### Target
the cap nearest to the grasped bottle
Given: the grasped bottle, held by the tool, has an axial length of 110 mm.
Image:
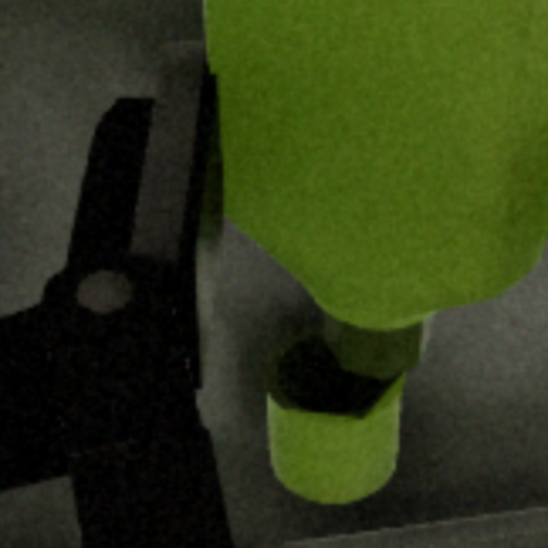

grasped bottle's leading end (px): (377, 336)
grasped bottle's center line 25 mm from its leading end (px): (382, 216)
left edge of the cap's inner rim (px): (274, 372)
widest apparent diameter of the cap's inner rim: 117 px
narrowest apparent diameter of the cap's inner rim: 80 px
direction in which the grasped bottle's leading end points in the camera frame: [-0.01, 0.68, 0.73]
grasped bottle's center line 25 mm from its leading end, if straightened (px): (379, 190)
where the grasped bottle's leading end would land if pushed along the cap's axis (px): (376, 359)

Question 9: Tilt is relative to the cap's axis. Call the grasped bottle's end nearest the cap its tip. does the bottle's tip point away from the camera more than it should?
yes

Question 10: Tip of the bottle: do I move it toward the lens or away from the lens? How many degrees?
Toward the lens, 11°

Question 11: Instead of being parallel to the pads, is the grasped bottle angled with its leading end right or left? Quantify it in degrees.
0°

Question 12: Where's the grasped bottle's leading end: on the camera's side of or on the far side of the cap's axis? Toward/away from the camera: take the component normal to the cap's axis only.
far side

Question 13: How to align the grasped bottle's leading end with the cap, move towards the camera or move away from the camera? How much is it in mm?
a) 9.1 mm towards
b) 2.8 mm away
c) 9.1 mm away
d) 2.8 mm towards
d
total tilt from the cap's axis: 11°
